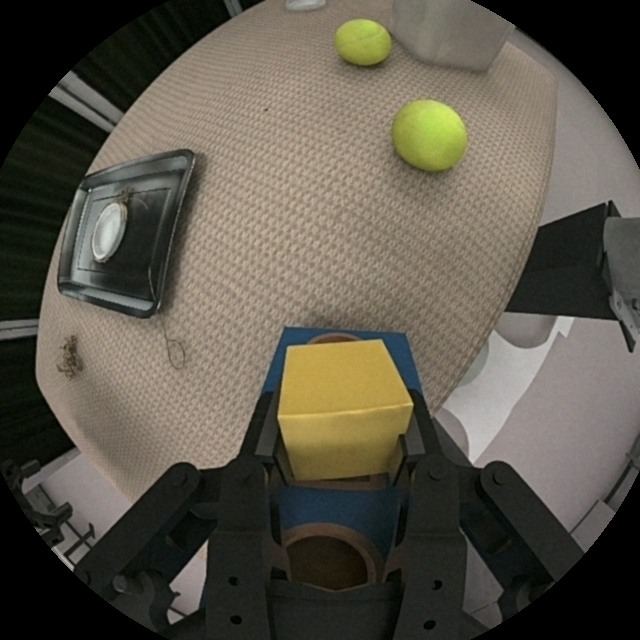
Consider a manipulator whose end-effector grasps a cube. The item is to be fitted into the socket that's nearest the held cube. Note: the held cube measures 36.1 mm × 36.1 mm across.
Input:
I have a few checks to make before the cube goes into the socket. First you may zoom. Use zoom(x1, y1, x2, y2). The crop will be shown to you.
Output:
zoom(210, 340, 420, 550)
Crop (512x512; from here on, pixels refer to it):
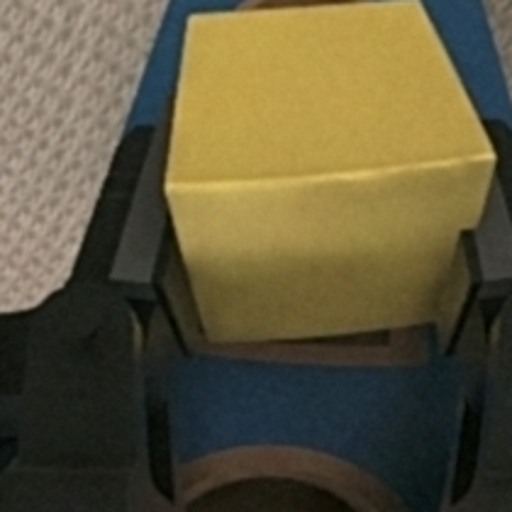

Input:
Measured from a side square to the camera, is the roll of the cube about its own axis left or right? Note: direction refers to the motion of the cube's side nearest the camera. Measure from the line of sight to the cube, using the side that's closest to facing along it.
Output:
right

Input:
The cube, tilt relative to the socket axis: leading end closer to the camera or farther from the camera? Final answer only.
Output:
closer

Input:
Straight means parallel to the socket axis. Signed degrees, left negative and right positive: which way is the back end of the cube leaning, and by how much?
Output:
-5°

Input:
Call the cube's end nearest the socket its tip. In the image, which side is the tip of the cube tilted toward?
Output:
Right

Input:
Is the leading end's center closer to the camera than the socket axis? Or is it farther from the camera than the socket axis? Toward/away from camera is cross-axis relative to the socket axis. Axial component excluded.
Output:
closer

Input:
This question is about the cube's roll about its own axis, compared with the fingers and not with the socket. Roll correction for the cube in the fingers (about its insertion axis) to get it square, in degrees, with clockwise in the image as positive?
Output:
6°

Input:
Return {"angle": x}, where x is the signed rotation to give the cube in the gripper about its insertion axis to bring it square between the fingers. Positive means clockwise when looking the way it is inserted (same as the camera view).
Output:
{"angle": 6}

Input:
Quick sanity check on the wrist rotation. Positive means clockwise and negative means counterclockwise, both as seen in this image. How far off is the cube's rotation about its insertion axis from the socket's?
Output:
-8°

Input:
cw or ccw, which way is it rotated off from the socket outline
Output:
ccw
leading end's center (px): (319, 244)
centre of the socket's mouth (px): (299, 248)
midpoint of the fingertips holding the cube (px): (318, 158)
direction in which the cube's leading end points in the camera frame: [0.06, 0.90, 0.43]
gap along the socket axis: 6.8 mm
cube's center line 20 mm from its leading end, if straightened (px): (328, 177)
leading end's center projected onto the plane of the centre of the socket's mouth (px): (316, 262)
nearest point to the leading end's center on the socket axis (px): (301, 229)
